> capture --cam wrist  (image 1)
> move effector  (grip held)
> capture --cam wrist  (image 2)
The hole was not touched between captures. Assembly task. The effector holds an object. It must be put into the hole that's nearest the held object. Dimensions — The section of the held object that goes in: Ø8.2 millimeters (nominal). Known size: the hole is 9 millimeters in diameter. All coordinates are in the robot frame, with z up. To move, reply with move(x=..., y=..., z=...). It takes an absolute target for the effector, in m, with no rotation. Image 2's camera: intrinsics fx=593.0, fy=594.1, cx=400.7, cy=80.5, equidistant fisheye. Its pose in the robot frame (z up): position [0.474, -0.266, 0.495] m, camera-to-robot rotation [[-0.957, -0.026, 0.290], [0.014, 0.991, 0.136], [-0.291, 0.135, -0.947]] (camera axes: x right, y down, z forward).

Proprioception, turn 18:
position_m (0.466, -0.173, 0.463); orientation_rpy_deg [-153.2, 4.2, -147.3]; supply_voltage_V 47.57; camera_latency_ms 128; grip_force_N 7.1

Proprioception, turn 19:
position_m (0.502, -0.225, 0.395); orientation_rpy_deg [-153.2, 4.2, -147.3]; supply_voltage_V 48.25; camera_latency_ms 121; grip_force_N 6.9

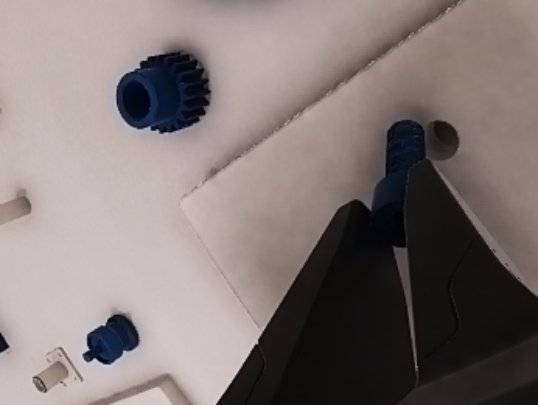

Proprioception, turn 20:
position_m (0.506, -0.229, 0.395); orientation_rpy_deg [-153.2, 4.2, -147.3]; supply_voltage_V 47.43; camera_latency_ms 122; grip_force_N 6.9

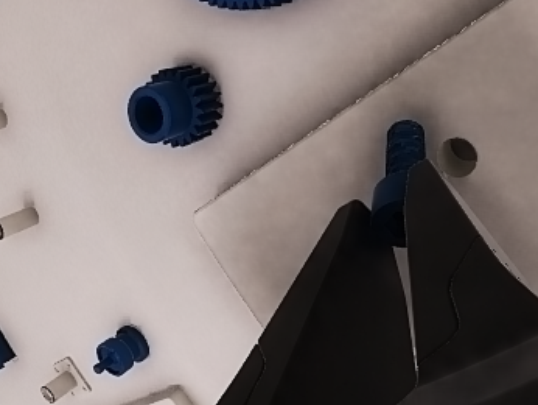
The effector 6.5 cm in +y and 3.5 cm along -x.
move(x=0.471, y=-0.164, z=0.395)
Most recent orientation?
[-153.2, 4.2, -147.3]
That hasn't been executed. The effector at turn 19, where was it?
(0.502, -0.225, 0.395)
